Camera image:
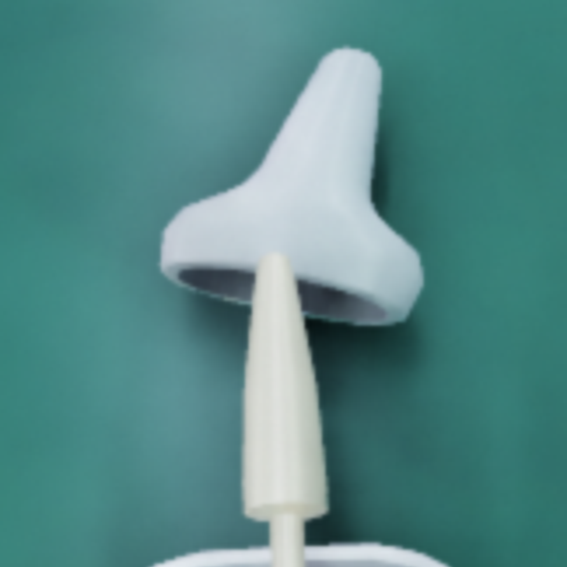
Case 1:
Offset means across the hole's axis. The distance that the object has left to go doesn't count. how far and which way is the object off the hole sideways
1.5 mm left
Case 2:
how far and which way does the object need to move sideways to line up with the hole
1.5 mm right
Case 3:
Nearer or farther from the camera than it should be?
nearer
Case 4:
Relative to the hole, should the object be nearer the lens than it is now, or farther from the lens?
Farther
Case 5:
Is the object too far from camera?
No
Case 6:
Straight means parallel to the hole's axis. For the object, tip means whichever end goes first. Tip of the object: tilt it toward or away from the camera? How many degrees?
Toward, 9°
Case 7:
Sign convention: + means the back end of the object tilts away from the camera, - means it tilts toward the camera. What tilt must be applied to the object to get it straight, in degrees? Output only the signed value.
+9
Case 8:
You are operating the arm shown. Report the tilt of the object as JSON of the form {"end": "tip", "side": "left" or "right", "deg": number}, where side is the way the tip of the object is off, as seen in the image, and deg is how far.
{"end": "tip", "side": "left", "deg": 15}
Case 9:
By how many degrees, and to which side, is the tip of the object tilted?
15° to the left
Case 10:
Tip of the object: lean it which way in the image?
Right
